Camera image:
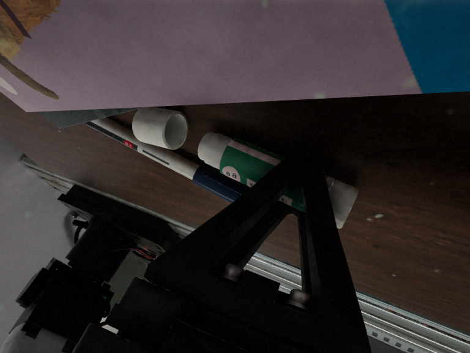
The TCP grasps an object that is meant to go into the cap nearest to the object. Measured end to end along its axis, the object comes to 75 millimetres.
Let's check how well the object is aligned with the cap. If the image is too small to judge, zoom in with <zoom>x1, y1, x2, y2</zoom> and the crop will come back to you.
<zoom>140, 50, 320, 230</zoom>
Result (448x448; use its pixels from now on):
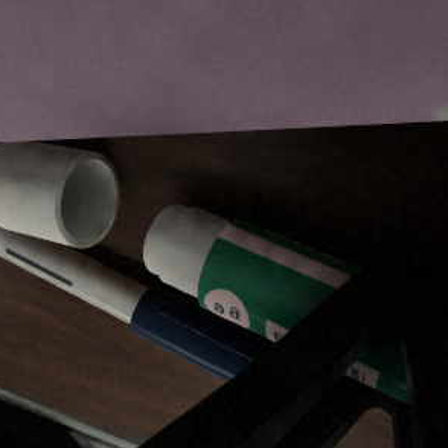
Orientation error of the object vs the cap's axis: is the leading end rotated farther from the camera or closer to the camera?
Closer
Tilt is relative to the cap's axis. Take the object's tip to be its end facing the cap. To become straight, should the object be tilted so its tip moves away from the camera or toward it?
It should be tilted so its tip moves away from the camera.
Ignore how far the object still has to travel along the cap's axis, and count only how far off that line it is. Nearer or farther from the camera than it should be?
farther
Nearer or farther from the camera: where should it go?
nearer
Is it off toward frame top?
No
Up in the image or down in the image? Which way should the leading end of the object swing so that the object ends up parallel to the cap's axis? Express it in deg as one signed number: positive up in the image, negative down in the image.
-10
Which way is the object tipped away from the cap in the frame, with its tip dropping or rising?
rising
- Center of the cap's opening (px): (89, 201)
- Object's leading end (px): (162, 236)
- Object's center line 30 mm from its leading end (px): (292, 294)
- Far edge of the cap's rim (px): (115, 207)
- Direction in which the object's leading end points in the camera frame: [-0.86, -0.40, 0.31]
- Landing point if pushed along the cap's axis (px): (112, 225)
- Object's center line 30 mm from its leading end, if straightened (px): (292, 267)
